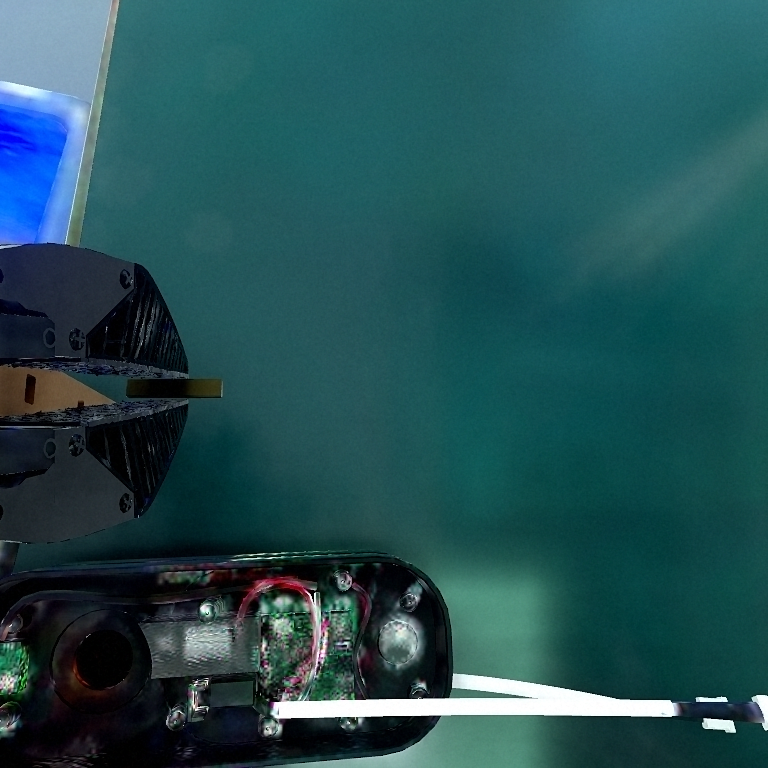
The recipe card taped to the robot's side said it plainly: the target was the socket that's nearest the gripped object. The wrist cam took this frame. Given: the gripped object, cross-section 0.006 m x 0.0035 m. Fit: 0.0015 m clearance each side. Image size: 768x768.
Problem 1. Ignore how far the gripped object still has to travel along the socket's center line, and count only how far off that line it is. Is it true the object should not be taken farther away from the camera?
Yes
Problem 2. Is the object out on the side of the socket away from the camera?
Yes
